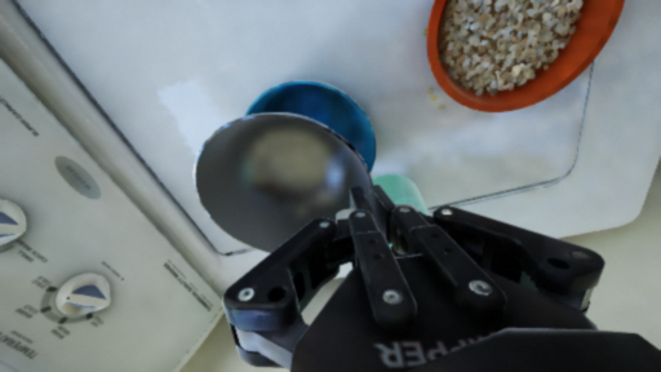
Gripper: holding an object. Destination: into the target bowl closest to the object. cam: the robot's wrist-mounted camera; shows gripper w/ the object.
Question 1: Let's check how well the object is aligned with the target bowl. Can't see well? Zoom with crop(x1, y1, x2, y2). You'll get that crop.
crop(160, 20, 440, 300)
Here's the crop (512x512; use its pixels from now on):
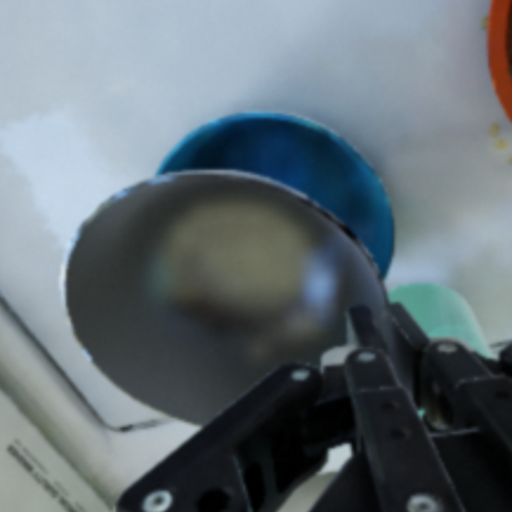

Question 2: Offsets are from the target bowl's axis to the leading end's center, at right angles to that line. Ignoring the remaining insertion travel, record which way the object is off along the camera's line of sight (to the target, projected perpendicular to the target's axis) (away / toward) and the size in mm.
Away, 13.1 mm

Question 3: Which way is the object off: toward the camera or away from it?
Away from the camera, 13.1 mm.

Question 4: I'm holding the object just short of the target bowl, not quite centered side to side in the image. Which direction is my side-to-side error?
Leftward.

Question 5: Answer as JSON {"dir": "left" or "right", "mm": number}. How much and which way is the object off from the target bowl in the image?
{"dir": "left", "mm": 8.8}

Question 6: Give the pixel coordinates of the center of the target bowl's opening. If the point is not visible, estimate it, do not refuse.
(270, 241)

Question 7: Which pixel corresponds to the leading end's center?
(243, 263)

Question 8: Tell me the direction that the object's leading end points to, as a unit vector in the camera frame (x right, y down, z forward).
[0.02, -0.55, 0.83]

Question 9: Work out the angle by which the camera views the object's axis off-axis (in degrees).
30.1 deg

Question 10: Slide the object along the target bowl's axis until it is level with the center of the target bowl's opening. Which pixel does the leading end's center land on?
(244, 259)
